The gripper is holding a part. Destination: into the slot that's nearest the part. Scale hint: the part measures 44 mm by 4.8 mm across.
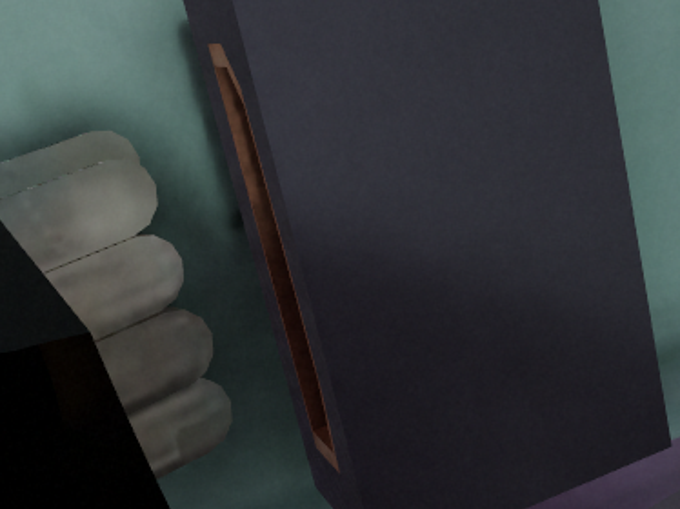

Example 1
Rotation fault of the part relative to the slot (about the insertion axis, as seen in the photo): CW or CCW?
CCW
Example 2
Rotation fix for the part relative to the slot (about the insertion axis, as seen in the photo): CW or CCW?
CW
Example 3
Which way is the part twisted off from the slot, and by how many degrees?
Counterclockwise, 7°
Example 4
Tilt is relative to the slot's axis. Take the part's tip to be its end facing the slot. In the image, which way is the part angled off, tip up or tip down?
Tip up
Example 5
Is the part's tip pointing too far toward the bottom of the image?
No
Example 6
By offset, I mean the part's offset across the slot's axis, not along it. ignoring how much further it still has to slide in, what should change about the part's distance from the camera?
make it closer
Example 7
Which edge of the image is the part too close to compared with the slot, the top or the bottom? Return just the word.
top
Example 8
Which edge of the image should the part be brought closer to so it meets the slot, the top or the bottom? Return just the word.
bottom
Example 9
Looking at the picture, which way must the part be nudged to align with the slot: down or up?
Down
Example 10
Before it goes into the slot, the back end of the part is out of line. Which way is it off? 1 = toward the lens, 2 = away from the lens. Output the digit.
1
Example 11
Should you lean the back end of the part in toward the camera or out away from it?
away
